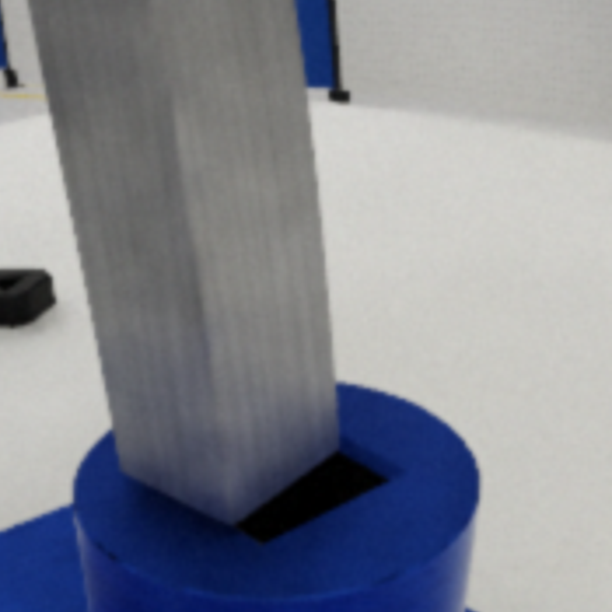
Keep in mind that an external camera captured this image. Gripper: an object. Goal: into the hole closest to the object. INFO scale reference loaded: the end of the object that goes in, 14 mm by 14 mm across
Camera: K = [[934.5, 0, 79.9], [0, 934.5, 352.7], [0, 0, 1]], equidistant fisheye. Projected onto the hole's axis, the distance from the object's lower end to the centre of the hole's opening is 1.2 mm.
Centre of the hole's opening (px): (275, 468)
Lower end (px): (230, 463)
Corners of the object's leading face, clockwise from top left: (118, 475), (228, 407), (344, 450), (233, 532)
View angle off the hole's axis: 58 deg
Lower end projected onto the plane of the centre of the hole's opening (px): (231, 475)
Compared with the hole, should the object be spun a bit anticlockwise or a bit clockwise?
clockwise
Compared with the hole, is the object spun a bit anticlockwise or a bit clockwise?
anticlockwise
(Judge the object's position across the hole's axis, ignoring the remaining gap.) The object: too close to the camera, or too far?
Too close
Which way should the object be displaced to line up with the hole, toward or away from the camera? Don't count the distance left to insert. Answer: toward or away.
away
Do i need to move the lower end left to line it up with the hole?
No
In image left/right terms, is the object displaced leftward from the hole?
Yes
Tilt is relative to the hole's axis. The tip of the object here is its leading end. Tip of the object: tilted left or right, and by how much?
Right by 4°
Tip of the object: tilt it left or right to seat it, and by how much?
Left by 4°
